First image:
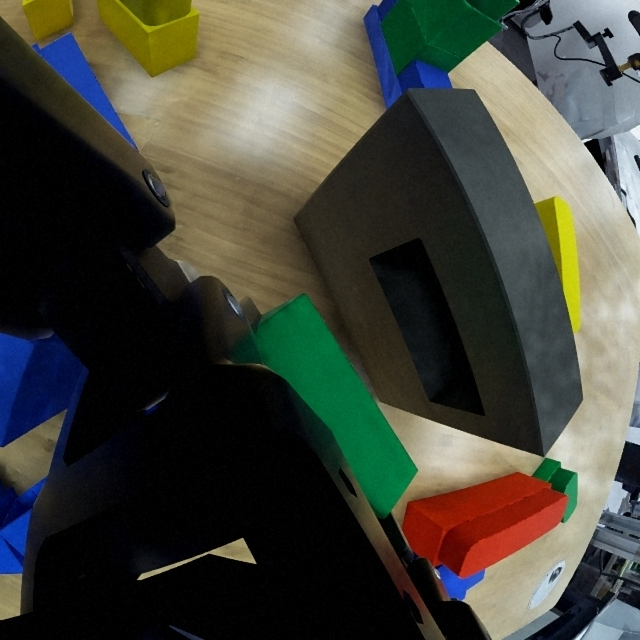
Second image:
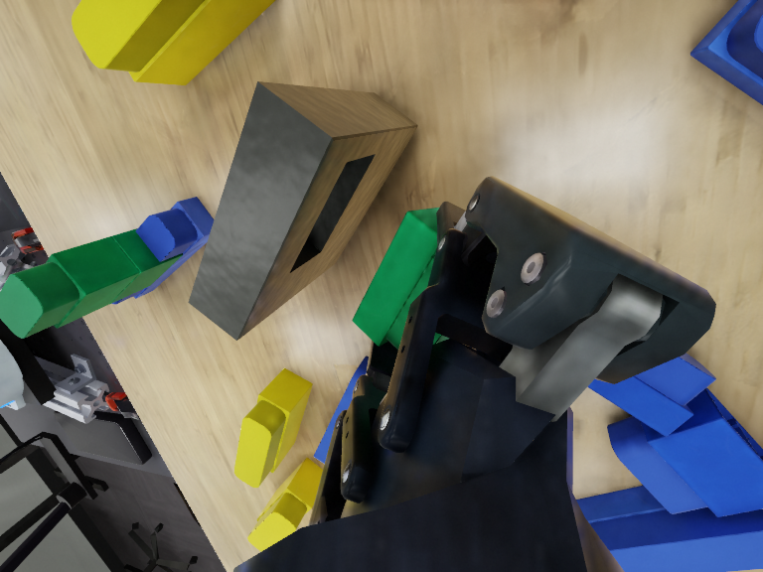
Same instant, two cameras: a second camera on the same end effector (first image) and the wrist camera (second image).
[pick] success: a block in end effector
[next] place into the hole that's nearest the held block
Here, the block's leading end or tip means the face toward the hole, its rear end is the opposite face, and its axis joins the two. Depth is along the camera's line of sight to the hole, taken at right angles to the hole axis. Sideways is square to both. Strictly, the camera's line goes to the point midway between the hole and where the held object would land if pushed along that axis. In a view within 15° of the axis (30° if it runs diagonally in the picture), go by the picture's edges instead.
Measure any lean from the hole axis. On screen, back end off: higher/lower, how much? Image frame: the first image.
Lower, 13°
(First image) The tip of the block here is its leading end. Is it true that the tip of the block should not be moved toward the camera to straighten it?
No
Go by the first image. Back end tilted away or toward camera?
toward
